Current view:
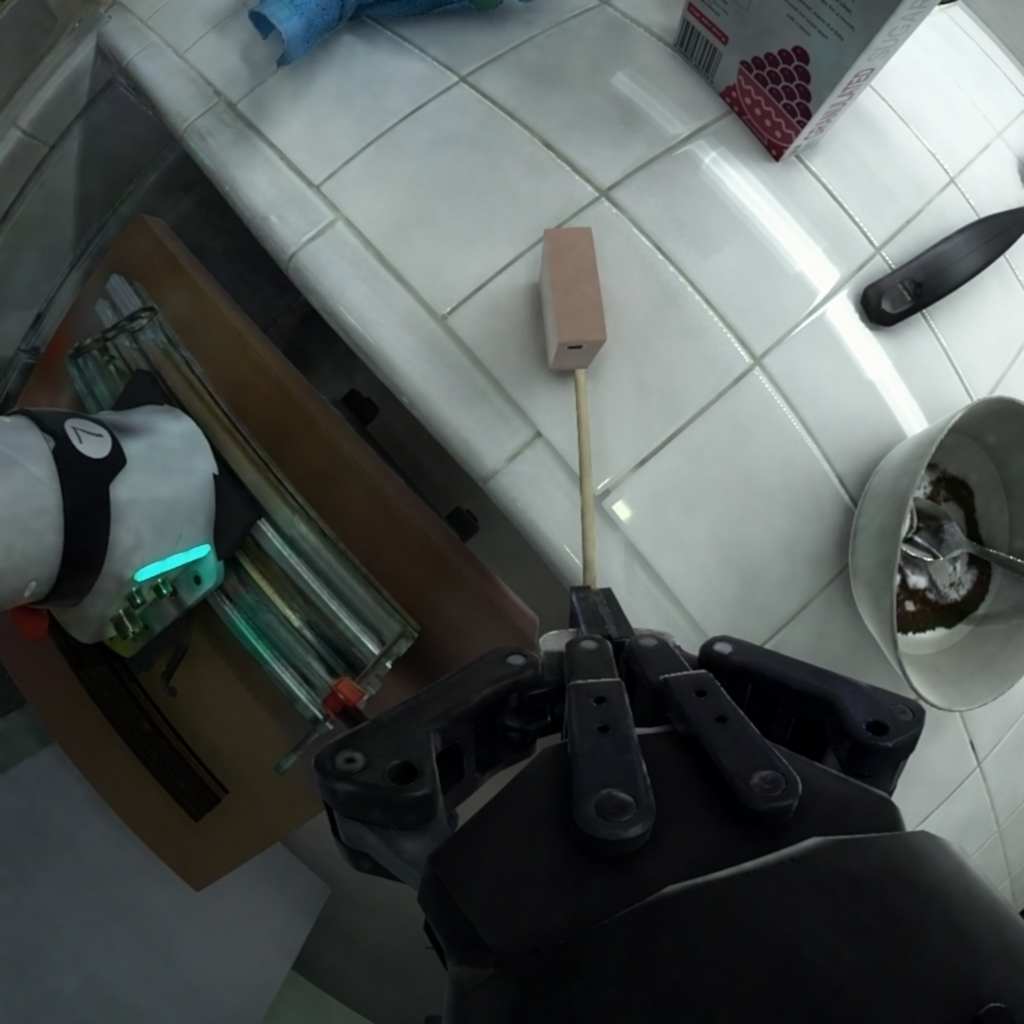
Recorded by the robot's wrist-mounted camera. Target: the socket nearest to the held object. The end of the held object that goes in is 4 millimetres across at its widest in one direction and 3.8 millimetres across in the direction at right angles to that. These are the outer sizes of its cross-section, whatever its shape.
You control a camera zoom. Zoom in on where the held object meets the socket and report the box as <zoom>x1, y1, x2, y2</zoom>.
<zoom>490, 300, 640, 450</zoom>
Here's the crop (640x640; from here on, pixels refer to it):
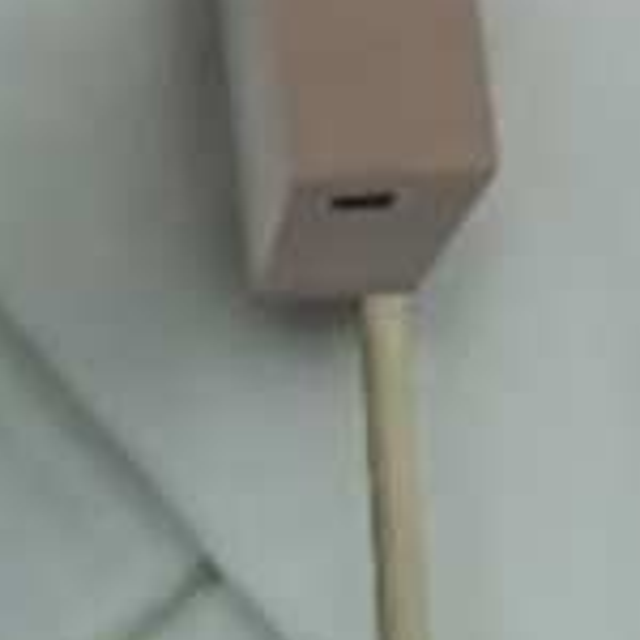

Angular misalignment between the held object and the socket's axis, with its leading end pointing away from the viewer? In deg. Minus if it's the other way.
+15

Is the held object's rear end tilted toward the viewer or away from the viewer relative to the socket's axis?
Toward

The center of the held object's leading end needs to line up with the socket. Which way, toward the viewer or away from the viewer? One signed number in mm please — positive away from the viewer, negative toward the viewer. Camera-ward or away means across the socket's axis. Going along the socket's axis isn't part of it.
-0.2

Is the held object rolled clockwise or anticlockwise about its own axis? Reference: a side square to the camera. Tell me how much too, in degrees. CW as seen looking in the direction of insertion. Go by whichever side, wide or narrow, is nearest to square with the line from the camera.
Can't tell exactly from this view: somewhere between 33 degrees clockwise and 10 degrees anticlockwise. I'd look again from closer, or from another side.

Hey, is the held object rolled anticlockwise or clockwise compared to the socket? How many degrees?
Can't tell exactly from this view: somewhere between 28 degrees clockwise and 15 degrees anticlockwise. A closer look or another angle would help.

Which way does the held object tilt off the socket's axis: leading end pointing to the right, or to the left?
Right

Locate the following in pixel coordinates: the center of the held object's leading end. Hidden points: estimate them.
(382, 304)

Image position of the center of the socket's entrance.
(363, 201)

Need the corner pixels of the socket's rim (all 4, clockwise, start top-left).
(332, 196), (401, 191), (393, 207), (326, 211)

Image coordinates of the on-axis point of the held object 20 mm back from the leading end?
(396, 523)

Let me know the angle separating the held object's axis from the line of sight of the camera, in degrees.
65 degrees

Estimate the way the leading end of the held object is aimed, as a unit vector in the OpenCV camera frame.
[-0.02, -0.98, 0.17]

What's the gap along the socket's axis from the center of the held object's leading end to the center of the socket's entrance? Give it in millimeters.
9.2 mm

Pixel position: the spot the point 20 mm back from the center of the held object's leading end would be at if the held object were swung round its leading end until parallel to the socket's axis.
(406, 535)

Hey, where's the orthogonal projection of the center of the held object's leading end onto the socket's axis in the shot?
(375, 305)
